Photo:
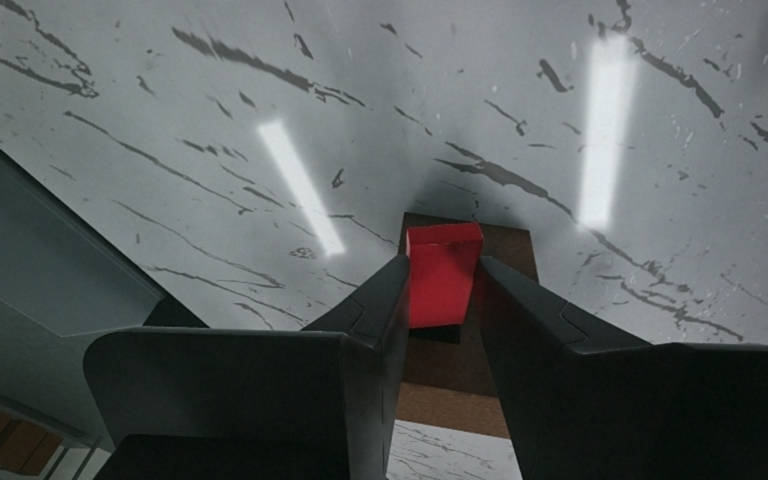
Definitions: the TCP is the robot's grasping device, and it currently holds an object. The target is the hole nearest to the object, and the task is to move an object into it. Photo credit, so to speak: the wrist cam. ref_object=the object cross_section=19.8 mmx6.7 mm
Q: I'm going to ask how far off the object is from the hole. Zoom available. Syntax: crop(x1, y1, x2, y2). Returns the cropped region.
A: crop(340, 220, 510, 390)
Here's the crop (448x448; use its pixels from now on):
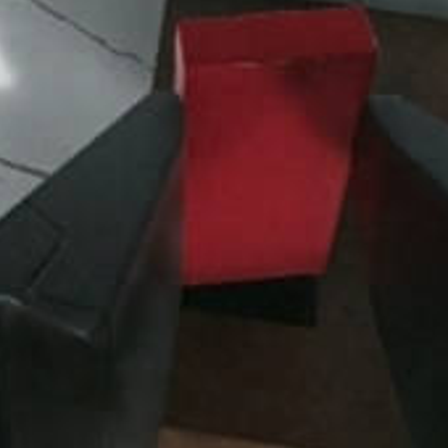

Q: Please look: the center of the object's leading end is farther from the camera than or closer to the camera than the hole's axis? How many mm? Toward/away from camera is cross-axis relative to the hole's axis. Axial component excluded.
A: farther, 0.6 mm

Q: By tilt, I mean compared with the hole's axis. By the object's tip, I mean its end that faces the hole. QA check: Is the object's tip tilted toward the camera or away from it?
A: The tip is tilted 4° away from the camera.

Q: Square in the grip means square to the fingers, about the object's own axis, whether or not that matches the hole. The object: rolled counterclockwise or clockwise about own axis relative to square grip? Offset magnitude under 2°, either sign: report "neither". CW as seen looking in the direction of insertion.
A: counterclockwise

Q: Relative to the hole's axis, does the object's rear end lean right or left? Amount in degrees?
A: left, 4°

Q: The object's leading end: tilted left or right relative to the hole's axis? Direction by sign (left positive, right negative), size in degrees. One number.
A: -4

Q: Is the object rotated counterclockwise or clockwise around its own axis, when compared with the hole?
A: counterclockwise

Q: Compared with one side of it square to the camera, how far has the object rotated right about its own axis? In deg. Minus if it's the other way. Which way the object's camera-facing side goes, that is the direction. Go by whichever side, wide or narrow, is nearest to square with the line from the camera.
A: 17

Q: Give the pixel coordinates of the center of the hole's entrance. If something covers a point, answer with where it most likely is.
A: (238, 289)

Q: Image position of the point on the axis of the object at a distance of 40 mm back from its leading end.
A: (273, 59)

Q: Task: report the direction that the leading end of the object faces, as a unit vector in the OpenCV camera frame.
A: [0.03, 0.67, 0.74]

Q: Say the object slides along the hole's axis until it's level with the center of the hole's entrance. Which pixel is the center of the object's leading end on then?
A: (238, 285)
